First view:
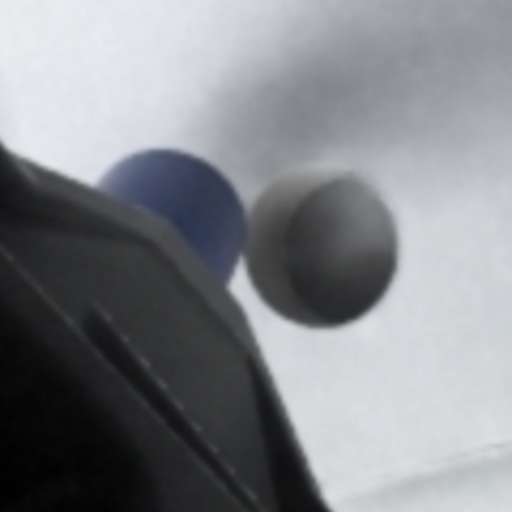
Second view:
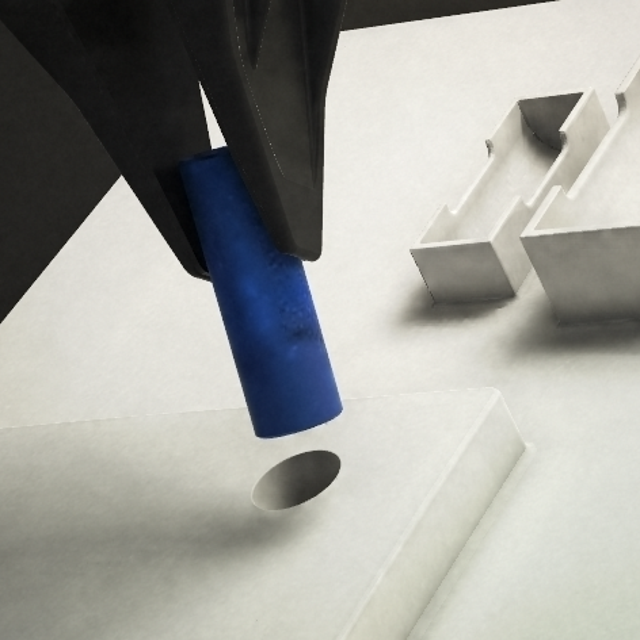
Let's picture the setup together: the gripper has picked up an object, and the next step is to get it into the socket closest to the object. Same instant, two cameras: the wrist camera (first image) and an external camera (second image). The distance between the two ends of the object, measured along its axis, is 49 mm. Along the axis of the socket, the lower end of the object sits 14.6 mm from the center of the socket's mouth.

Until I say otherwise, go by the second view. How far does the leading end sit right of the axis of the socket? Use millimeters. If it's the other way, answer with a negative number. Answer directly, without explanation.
4.7
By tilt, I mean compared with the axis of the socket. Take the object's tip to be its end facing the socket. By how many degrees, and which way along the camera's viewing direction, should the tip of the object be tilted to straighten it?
20° away from the camera
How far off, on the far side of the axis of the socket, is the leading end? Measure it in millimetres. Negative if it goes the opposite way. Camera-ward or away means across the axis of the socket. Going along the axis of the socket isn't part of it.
-10.3
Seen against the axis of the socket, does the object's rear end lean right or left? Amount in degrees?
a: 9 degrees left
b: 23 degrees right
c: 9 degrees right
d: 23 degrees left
c
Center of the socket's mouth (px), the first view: (319, 245)
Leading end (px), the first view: (166, 224)
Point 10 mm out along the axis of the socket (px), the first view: (289, 243)
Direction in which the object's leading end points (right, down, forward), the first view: [0.20, -0.30, 0.93]
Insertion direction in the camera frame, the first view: [0.40, 0.02, 0.92]
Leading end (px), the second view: (300, 425)
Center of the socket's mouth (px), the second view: (295, 479)
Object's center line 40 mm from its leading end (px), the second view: (235, 199)
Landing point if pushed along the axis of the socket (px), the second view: (332, 493)
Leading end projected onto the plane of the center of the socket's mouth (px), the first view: (217, 229)
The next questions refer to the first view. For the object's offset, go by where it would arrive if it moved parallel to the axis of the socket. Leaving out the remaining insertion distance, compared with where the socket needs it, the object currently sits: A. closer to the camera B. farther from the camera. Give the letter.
B
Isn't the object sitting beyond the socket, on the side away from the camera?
Yes
